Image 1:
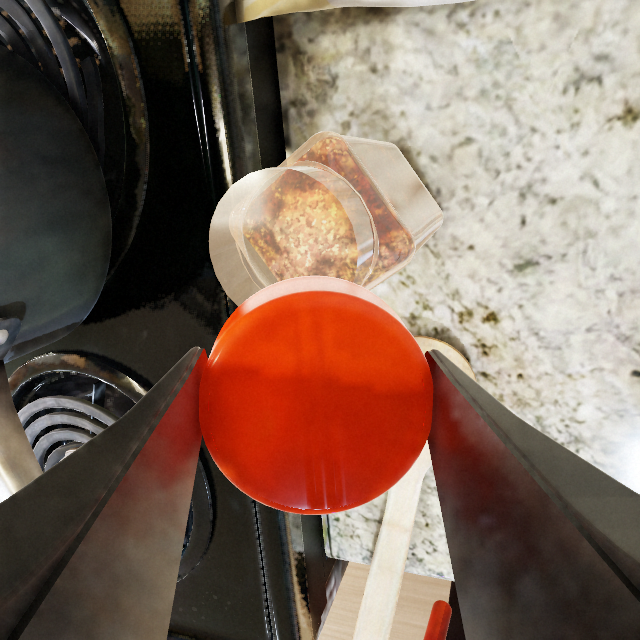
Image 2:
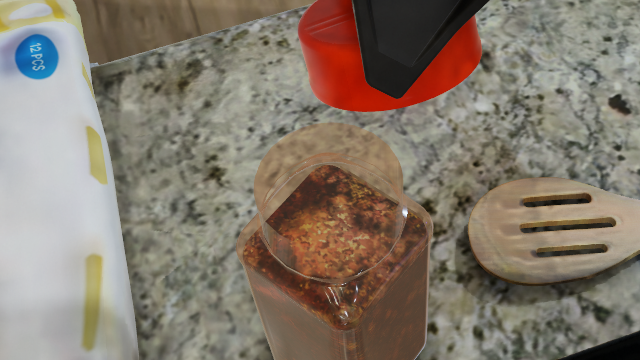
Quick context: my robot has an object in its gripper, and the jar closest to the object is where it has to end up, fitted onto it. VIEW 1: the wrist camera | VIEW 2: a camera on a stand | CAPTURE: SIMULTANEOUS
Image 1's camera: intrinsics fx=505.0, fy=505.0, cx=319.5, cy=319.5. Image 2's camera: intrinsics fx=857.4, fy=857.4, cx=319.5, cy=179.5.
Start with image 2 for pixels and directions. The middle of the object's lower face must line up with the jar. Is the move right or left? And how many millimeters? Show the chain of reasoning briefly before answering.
Leading end at (394, 65), jar at (328, 181)
Gap along the axis ≈ 26.3 mm
Pushed straight on, it lands at (395, 114)
Its miss has a component of 71.0 px right
Scale that way ≈ 2.89 px/mm
Offset = 71.0 / 2.89 = 24.6 mm
Final answer: 24.6 mm left

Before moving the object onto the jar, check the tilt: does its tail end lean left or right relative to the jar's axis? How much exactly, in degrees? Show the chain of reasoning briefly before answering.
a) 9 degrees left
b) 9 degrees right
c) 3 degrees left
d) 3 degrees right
Leading end at (394, 65)
10 mm back along its center line: (388, 38)
If it were straight, that would be at (394, 44)
The difference has a component of 5.0 px left
At about 3.13 px/mm, that's 5.0 / 3.13 = 1.6 mm
Its tail end leans asin(1.6 / 10) = 9° that way, so its leading end points right
Final answer: a

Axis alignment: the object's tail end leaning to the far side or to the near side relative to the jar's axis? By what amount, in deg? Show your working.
Leading end at (394, 65)
10 mm back along its center line: (388, 38)
If it were straight, that would be at (394, 44)
The difference has a component of 8.6 px to the far side
At about 2.34 px/mm, that's 8.6 / 2.34 = 3.7 mm
Its tail end leans asin(3.7 / 10) = 22° that way, so its leading end points to the near side
Final answer: 22 degrees to the far side

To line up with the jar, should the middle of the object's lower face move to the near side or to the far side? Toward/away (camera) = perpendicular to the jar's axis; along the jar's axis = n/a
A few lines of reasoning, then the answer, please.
Image 2: leading end at (394, 65), jar at (328, 181)
Image 1: leading end at (313, 379), jar at (279, 251)
Let g be the gap along the axis, d the offset away from image 2's camera, and s the offset to the right in image 2
s ≈ 24.6 mm
In image 2 it looks 35.2 mm out along the axis: 0.55 g + 0.83 d - 0.06 s = 35.2
In image 1 it looks 4.4 mm out along the axis: 0.44 g - 0.74 d + 0.51 s = 4.4
Solving: g = 26.4 mm, d = 26.7 mm
Final answer: near side
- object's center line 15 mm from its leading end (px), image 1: (316, 399)
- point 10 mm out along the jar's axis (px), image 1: (265, 257)
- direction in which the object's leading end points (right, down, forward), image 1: [-0.06, -0.22, 0.97]
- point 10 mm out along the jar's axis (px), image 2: (326, 165)
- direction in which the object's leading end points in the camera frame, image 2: [0.24, 0.80, 0.55]
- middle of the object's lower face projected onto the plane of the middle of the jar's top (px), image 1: (342, 347)
